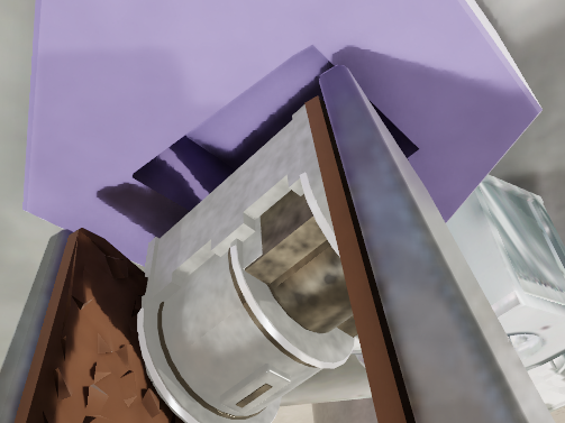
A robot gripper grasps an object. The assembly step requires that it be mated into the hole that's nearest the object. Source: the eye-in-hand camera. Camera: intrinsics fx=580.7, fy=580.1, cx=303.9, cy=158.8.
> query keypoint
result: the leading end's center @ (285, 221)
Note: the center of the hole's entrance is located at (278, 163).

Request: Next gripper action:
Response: Swing the object's rear end 11° to the far side, pivoting on its leading end. Roll it 4° clockwise, as seen from its rear end. Shift the object 8 mm to the near side. Then guide it straight in.
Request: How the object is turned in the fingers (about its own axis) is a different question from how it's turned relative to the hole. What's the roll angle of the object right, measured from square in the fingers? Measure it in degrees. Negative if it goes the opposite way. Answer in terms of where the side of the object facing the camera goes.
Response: -12
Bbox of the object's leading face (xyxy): [148, 102, 420, 313]
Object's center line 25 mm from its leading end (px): (299, 345)
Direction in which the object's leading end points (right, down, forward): [-0.10, -0.57, 0.81]
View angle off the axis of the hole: 47°
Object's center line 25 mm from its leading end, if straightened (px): (300, 364)
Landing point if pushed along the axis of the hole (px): (282, 196)
